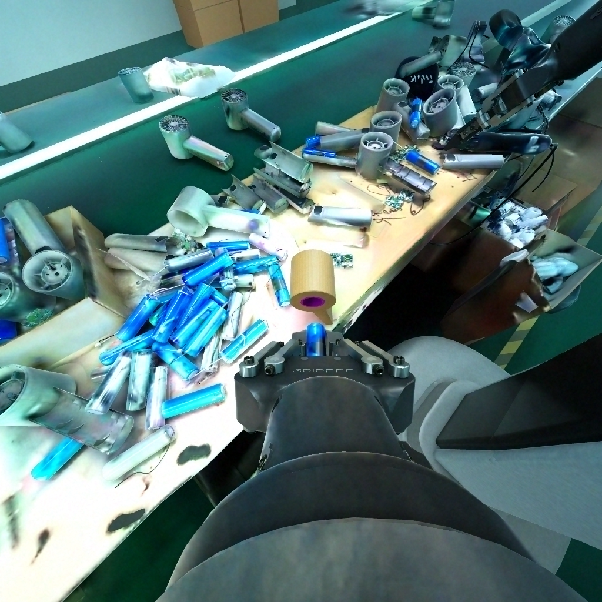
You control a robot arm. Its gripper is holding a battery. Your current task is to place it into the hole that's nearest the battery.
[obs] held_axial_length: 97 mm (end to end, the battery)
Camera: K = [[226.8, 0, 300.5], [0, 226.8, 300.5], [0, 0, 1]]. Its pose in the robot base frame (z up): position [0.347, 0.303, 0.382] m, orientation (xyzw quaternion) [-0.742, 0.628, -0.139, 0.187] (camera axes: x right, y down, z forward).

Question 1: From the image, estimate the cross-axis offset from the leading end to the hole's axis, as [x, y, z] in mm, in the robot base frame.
[-0.4, 2.5, 3.2]

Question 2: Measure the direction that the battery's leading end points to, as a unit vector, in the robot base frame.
[0.96, 0.15, -0.25]

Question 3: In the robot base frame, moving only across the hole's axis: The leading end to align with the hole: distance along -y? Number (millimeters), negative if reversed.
-2.5

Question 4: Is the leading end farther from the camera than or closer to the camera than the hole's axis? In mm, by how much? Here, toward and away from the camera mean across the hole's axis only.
Can't tell exactly from this view: probably between 3.0 mm closer and 8.0 mm farther. I'd look again from closer, or from another side.

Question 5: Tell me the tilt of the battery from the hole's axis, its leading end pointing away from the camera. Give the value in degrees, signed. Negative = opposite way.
15

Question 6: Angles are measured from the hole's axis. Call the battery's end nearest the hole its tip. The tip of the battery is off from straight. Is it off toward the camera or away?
away

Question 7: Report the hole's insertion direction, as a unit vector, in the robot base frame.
[0.99, 0.16, 0.00]

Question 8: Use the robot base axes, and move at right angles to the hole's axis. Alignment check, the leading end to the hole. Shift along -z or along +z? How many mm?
Hard to tell from this view: probably between 0.0 mm and 11.0 mm +z. I'd look again from closer, or from another side.

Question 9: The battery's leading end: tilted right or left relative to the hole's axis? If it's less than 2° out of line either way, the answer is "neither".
neither

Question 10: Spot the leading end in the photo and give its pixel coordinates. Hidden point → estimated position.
[315, 327]

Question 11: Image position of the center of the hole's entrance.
[312, 302]

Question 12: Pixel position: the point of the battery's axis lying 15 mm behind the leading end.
[315, 340]

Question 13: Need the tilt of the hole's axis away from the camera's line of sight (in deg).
63

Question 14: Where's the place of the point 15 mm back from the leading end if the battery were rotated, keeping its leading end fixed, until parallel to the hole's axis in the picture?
[315, 341]

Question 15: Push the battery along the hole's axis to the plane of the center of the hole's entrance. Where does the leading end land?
[314, 303]
